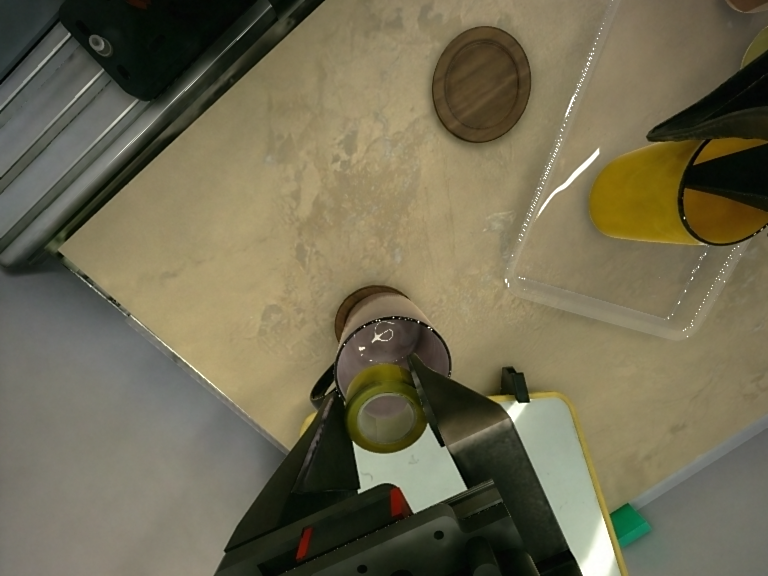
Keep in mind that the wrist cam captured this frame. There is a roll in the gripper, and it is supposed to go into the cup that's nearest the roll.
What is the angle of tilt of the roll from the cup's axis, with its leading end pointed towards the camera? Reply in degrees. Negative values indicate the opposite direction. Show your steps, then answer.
If it were straight, the roll would be seen about 37° from end-on
It's seen about 37° from end-on
Its back end leans 37 - 37 = 0°
Answer: 0
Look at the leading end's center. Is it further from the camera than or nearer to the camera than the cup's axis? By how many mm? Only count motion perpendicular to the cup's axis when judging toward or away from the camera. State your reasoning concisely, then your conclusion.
Leading end at [384, 398], cup at [393, 371]
Gap along the axis ≈ 37.5 mm
Pushed straight in, it lands at [380, 366]
Its miss has a component of 7.5 px nearer to the camera
Scale that way ≈ 1.18 px/mm
Offset = 7.5 / 1.18 = 6.4 mm
Answer: Nearer, 6.4 mm
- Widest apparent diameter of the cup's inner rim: 112 px
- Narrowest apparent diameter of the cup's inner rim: 98 px
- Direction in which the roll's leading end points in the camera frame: [-0.07, -0.24, 0.97]
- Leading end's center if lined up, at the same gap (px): [400, 404]
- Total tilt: 0 deg
